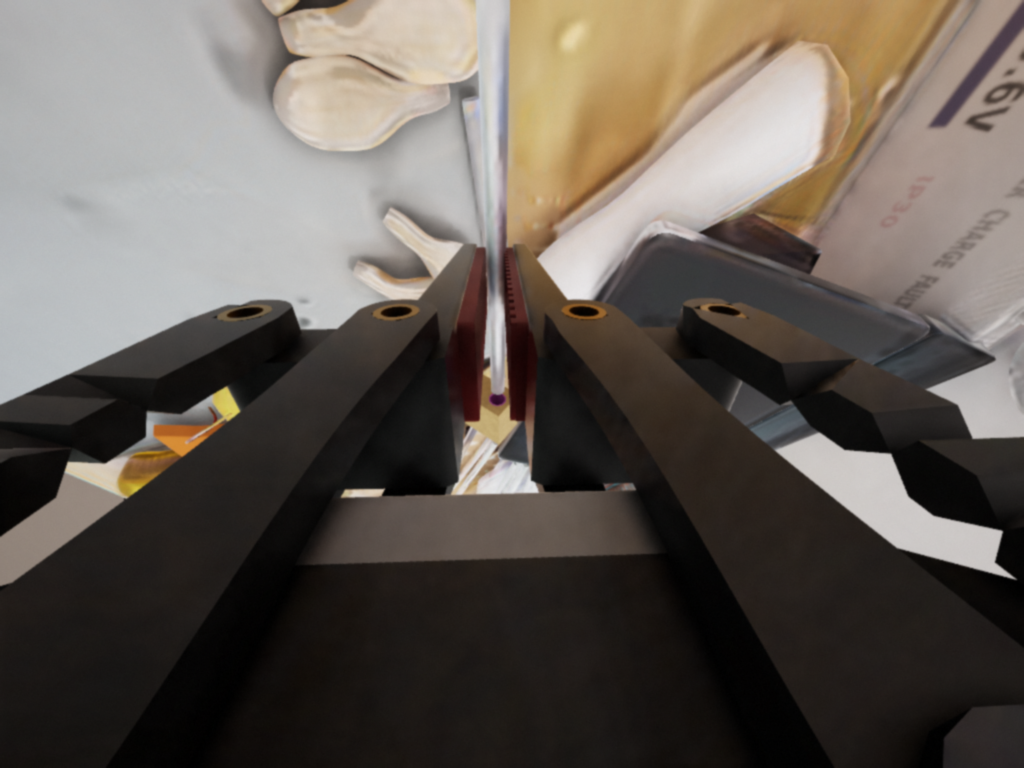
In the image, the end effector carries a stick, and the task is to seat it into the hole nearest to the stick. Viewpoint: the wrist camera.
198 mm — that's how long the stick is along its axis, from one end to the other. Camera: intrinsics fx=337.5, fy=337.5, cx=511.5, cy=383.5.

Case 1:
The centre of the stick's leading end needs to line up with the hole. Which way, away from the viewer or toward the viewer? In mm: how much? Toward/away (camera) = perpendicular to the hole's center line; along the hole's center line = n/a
2 mm away
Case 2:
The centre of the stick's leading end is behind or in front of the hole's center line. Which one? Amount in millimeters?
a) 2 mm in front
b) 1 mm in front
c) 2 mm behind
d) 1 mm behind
a
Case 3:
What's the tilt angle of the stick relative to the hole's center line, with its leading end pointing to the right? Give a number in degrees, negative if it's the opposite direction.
0
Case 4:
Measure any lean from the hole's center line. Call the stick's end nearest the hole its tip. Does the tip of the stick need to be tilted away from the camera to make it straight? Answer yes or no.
no
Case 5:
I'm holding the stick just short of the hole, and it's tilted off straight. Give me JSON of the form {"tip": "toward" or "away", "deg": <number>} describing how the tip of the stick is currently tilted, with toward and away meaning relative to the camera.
{"tip": "away", "deg": 4}
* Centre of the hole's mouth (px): (497,399)
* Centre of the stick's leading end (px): (497,389)
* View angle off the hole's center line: 38°
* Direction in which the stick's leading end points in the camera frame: [-0.03, 0.60, 0.80]
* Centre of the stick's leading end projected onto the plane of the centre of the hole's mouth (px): (498,402)
